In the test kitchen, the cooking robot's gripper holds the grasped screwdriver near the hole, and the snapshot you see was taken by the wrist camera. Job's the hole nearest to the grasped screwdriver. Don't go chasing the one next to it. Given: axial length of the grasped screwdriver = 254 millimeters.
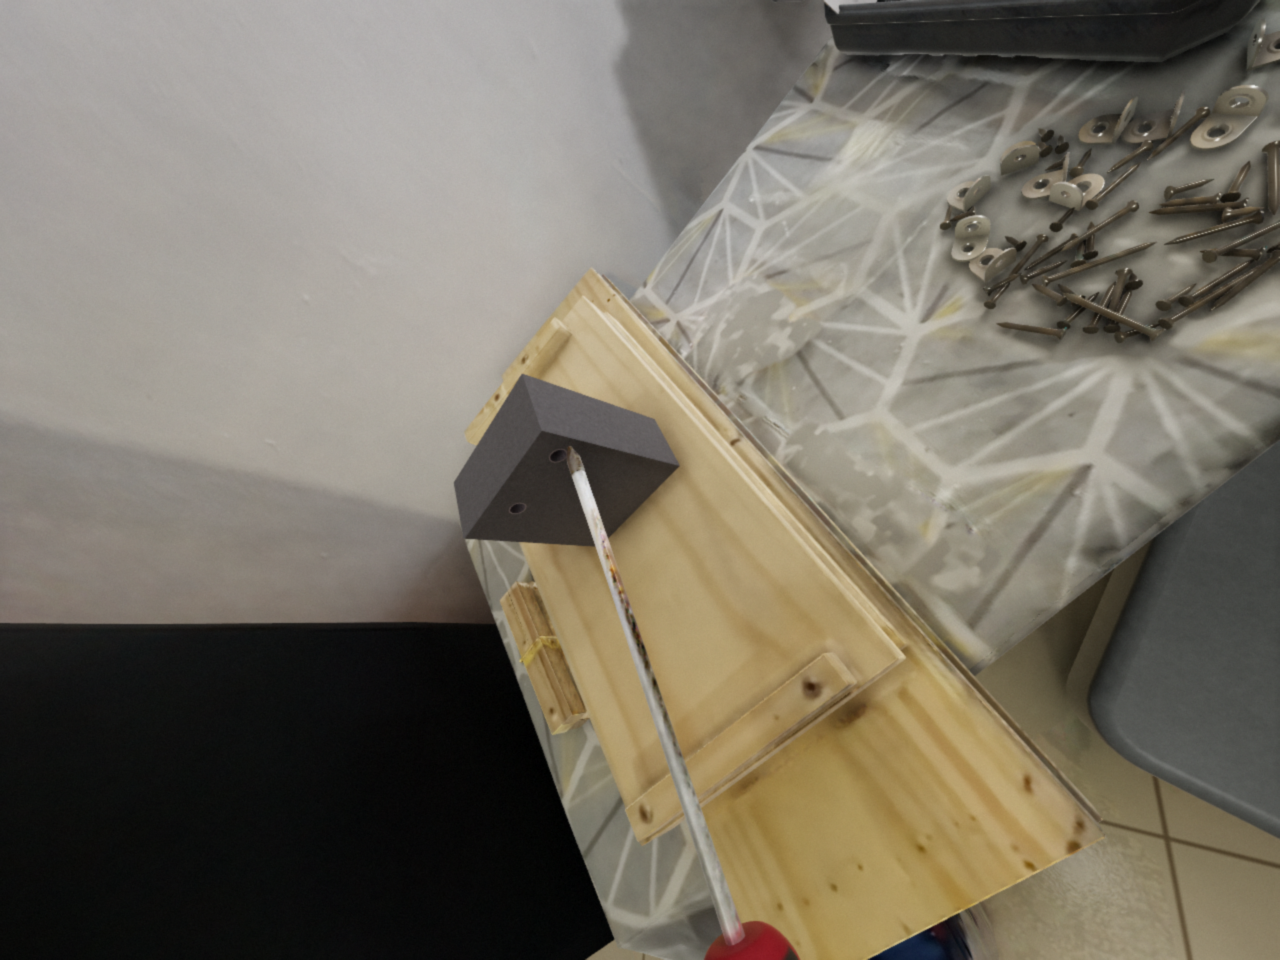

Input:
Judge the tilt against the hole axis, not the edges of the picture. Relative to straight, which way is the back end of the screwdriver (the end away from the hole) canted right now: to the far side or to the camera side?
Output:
Far side
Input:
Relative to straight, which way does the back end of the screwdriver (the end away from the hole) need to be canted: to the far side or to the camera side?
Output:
Camera side
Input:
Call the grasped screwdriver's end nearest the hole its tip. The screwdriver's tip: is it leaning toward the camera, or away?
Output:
toward
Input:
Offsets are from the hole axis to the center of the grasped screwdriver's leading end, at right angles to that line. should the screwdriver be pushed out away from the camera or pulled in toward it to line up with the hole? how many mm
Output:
pushed out away from the camera, 8.4 mm
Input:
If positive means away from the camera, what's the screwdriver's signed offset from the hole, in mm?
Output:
-8.4 mm
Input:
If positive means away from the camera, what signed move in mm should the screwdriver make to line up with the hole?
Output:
+8.4 mm
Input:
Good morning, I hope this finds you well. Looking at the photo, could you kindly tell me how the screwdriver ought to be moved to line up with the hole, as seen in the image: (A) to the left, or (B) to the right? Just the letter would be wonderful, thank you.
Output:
A
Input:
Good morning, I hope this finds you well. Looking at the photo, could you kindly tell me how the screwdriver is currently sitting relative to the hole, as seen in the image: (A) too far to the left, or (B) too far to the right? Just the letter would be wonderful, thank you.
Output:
B
